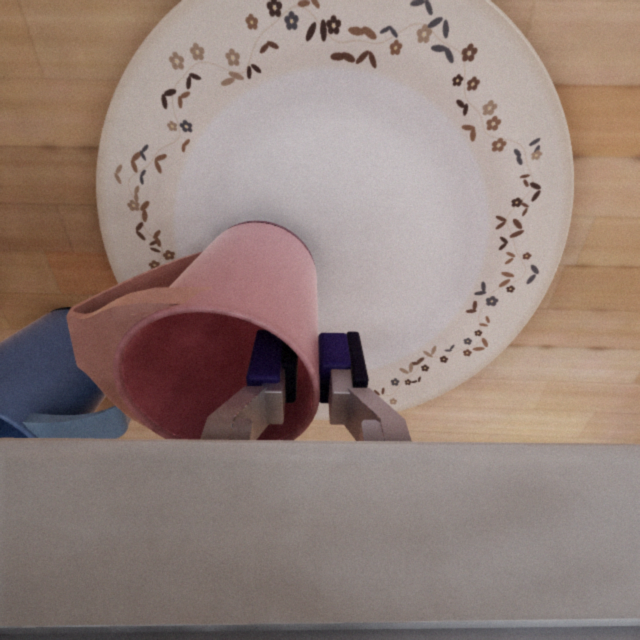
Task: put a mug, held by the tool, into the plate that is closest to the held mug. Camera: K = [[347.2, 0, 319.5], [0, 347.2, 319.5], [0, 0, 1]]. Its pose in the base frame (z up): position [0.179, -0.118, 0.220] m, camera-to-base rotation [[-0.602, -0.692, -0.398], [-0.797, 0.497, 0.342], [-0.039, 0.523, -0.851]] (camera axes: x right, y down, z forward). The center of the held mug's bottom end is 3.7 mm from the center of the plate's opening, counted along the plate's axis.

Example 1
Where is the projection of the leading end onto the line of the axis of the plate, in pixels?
(329, 265)
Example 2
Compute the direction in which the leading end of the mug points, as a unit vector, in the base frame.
[0.04, -0.01, -1.00]
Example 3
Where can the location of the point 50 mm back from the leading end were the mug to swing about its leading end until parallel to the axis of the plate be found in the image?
(243, 316)
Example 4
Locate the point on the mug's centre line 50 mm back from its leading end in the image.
(245, 319)
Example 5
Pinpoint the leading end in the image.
(262, 273)
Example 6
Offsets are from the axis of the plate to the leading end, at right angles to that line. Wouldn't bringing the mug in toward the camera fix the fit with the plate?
Yes
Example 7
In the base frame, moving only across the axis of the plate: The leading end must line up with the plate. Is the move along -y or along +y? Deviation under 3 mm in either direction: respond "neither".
-y
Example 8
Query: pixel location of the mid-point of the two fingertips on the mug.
(307, 349)
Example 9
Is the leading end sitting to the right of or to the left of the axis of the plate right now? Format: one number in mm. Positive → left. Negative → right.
37.3
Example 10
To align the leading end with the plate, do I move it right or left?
right
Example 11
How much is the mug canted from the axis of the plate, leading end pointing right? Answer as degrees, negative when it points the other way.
-1
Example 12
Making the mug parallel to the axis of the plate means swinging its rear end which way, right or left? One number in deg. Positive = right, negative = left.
-1
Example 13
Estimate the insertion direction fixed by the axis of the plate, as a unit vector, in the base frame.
[0.00, 0.00, -1.00]
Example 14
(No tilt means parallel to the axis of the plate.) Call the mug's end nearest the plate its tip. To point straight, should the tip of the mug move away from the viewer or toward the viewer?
away
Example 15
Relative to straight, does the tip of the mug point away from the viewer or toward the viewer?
toward
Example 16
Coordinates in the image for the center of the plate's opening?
(329, 262)
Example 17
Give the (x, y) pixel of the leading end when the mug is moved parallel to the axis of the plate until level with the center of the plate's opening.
(263, 271)
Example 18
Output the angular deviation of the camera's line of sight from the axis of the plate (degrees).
22 deg
